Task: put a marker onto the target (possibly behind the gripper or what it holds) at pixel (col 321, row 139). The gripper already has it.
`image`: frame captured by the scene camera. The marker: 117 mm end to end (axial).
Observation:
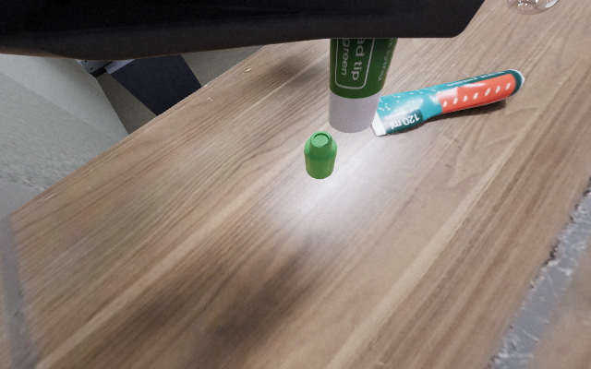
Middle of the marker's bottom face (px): [350, 118]
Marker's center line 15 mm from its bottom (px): [356, 79]
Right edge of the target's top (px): [332, 140]
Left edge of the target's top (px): [309, 137]
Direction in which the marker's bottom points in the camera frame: [0.14, 0.52, 0.85]
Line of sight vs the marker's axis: 52°
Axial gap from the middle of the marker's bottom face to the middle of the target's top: 12.5 mm
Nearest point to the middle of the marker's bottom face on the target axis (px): [322, 119]
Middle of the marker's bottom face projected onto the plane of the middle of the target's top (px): [344, 138]
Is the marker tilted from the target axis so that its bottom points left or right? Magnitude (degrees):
4° right
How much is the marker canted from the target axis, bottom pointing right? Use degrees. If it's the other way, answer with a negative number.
+4
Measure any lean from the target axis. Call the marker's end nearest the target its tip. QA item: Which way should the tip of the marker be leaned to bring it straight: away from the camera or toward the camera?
The tip should be leaned 8° away from the camera.
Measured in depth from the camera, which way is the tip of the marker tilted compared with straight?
Toward the camera
